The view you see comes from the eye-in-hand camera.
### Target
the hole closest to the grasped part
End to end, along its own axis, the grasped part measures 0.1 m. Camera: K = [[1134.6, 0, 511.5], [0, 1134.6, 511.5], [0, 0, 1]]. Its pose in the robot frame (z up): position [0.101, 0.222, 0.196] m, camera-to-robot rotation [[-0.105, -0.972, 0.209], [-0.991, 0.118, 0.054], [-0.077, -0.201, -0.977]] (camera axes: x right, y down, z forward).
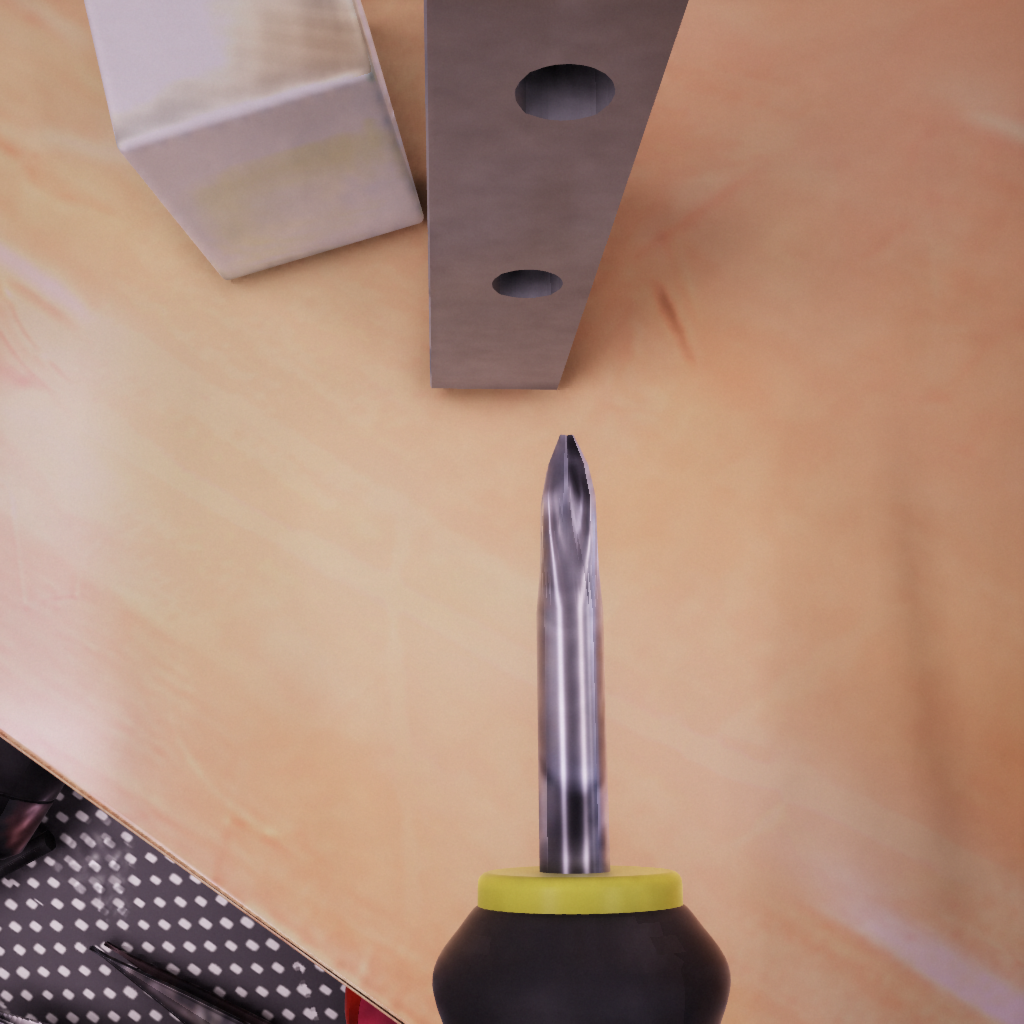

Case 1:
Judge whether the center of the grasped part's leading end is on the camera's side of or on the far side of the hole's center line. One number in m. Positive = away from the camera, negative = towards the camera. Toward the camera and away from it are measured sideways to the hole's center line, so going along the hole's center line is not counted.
-0.0027
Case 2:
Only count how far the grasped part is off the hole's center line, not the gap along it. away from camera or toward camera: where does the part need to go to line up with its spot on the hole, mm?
away from camera, 2.7 mm
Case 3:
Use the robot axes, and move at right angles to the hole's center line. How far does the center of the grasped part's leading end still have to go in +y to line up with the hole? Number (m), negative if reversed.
-0.0003
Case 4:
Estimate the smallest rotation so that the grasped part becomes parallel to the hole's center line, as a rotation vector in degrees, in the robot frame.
[0, -2, 0]
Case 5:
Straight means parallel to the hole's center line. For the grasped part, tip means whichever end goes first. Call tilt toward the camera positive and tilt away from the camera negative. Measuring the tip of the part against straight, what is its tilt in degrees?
-2.1°
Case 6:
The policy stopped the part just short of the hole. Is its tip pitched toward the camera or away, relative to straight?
Its tip is pitched away from the camera.
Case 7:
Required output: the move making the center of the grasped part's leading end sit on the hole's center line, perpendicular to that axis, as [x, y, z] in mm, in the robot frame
[0.0, -0.3, -2.7]
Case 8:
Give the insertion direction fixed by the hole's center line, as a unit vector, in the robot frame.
[1.00, -0.10, 0.00]
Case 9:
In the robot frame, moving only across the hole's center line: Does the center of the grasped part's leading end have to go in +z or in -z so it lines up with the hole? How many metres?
-z, 0.0027 m
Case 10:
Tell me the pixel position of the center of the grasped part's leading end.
(566, 436)
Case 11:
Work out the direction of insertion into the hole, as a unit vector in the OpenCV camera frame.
[-0.01, -0.98, 0.20]
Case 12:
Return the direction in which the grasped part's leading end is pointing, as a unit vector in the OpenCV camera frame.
[-0.01, -0.97, 0.24]
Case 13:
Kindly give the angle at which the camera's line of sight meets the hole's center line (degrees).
58.2 degrees
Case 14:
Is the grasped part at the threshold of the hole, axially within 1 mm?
No
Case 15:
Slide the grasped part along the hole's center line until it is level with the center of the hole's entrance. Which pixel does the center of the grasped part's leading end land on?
(559, 78)
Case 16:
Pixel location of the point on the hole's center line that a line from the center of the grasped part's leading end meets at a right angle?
(570, 444)
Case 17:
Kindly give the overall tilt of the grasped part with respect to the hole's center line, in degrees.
2.1 degrees
